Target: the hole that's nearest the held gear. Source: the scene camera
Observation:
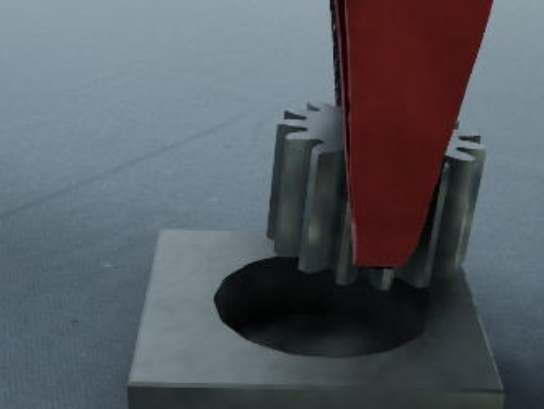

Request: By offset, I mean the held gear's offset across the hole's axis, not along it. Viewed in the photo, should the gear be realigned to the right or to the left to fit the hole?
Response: Left
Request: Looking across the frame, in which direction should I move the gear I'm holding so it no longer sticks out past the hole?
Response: To the left.
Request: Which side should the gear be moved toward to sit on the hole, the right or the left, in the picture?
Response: left
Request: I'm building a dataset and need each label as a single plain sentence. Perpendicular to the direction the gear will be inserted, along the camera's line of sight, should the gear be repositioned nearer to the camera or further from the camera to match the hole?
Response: It should be repositioned nearer to the camera.
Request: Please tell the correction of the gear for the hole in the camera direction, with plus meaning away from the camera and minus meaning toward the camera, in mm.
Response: -15.6 mm
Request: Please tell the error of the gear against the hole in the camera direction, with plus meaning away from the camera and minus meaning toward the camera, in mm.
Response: +15.6 mm
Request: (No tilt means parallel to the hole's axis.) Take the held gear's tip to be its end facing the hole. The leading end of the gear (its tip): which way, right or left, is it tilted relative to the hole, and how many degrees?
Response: Left, 4°
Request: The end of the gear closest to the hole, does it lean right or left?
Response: It leans left.
